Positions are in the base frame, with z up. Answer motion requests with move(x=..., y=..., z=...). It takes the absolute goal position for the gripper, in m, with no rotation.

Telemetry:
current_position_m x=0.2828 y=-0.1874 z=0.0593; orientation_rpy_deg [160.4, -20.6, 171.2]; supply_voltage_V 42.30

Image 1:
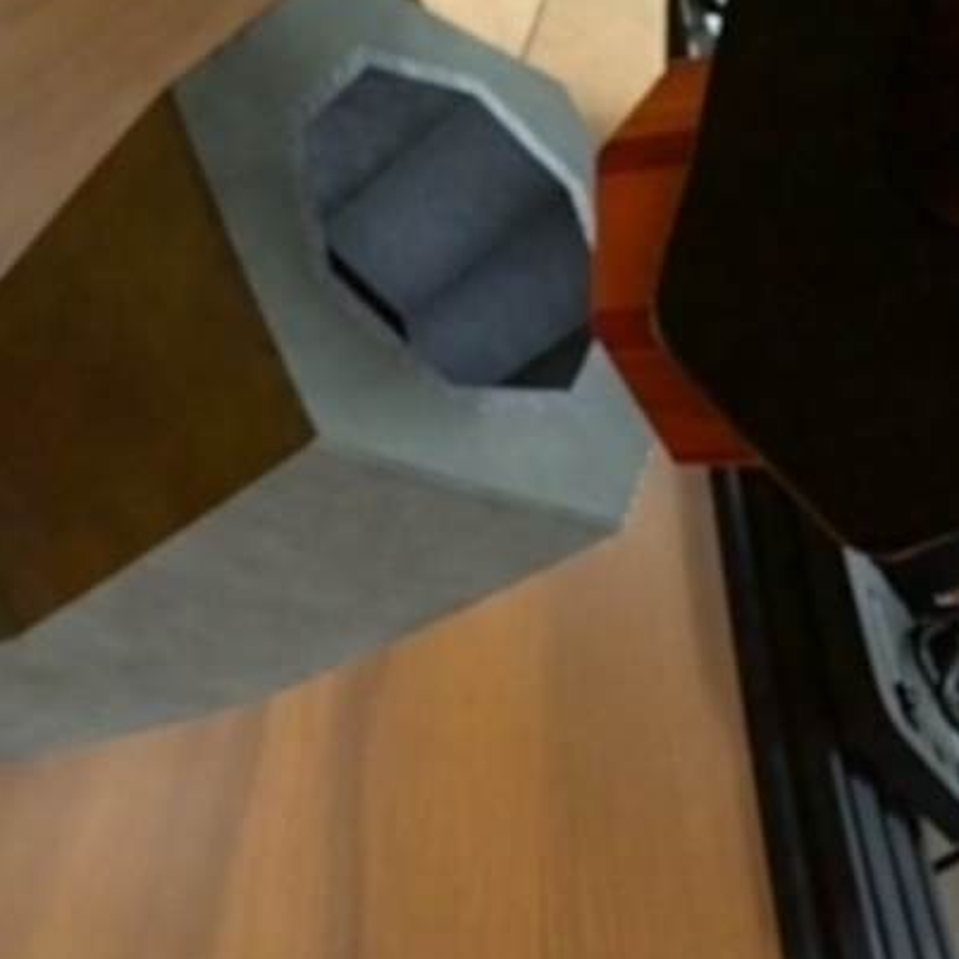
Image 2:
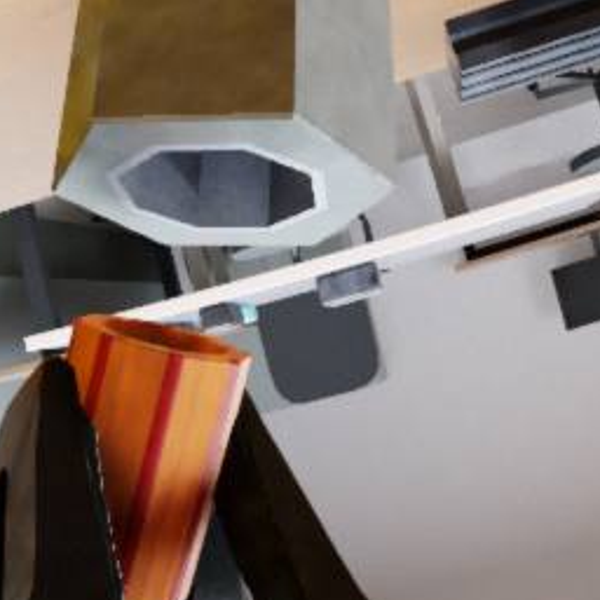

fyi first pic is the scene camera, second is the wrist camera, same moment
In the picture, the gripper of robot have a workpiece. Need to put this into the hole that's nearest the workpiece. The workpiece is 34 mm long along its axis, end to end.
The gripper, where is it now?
x=0.2828 y=-0.1874 z=0.0593

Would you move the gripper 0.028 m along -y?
move(x=0.2828, y=-0.2154, z=0.0593)
